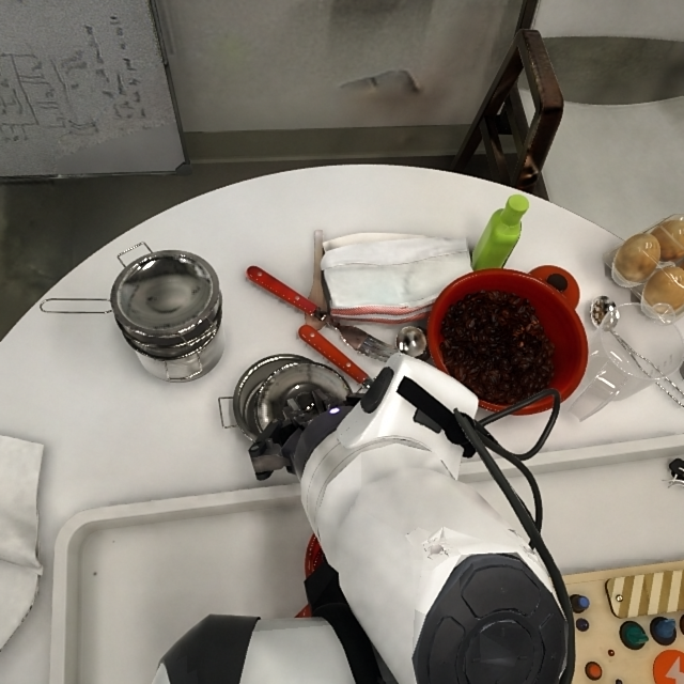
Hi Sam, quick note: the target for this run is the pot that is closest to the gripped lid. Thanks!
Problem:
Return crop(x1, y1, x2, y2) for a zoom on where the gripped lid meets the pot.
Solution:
crop(140, 270, 410, 540)
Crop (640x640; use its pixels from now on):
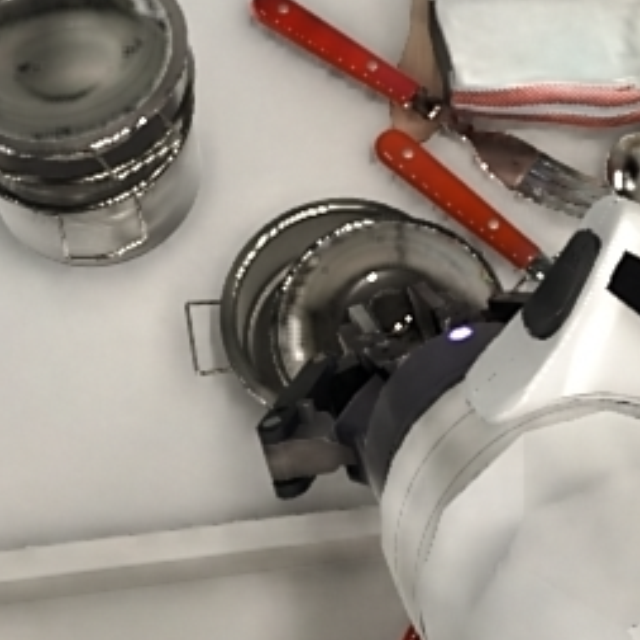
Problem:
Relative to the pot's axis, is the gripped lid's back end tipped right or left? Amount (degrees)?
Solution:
Left, 1°
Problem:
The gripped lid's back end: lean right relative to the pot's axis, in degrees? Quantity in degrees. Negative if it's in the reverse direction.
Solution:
-1
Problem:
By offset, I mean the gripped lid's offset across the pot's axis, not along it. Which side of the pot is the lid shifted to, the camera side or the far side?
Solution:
The camera side, 10.6 mm.
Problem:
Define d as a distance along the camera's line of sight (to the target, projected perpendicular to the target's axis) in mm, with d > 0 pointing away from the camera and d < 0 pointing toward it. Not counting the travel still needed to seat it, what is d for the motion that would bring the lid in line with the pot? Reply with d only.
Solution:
10.6
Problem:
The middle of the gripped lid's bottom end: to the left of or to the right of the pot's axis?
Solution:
Right
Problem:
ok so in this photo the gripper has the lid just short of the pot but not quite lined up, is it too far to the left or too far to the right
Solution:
too far to the right
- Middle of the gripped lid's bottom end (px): [391, 326]
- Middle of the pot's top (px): [344, 309]
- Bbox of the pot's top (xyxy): [220, 197, 467, 428]
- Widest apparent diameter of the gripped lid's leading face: 240 px
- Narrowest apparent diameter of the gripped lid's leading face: 226 px
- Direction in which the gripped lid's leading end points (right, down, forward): [-0.05, 0.44, 0.90]
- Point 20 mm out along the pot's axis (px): [343, 291]
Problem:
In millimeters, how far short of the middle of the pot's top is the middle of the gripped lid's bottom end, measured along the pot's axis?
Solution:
Hard to tell at this size: roughly 0 to 63 mm. A closer look would help.
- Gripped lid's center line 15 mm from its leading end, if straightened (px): [391, 313]
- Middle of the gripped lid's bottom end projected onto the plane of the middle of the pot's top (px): [390, 334]
